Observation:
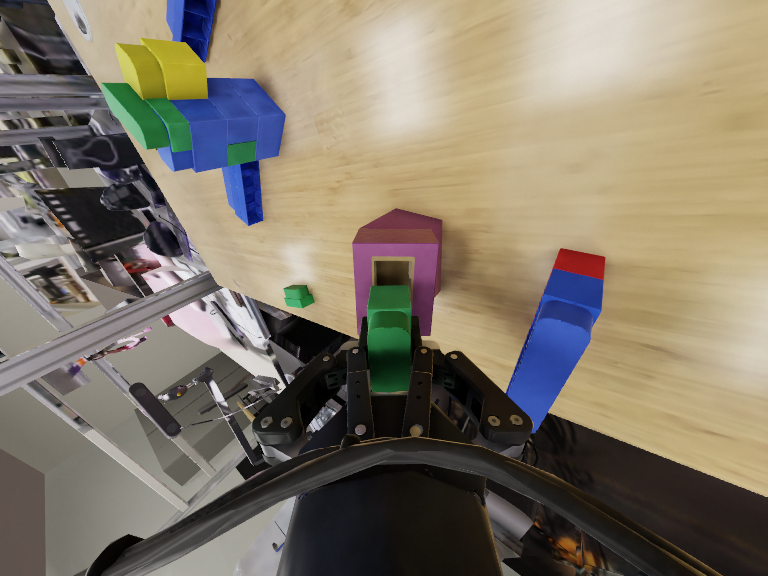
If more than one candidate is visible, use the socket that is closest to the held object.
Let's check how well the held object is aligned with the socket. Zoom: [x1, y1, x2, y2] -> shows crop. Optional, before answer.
[290, 250, 450, 410]
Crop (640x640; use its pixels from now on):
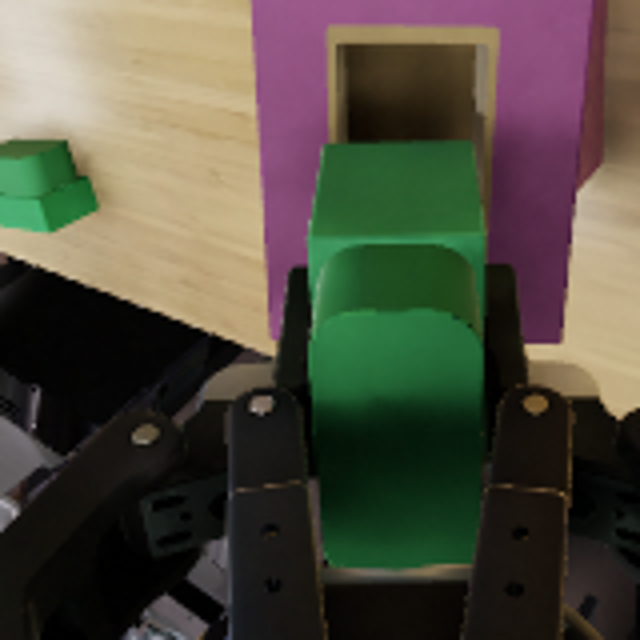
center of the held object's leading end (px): [400, 271]
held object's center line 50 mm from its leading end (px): [399, 425]
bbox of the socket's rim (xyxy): [335, 42, 489, 299]
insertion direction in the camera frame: [0.02, -0.44, 0.90]
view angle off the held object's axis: 33°
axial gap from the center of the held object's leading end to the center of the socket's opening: 11.5 mm
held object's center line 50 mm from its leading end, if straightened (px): [400, 425]
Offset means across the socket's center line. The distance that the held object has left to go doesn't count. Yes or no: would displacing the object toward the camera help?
Yes
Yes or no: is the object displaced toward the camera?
No
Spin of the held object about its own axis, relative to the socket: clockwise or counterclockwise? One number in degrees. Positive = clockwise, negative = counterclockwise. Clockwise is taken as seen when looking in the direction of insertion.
-2
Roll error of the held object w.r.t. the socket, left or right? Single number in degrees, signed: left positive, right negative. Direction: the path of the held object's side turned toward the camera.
2
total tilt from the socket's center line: 0°
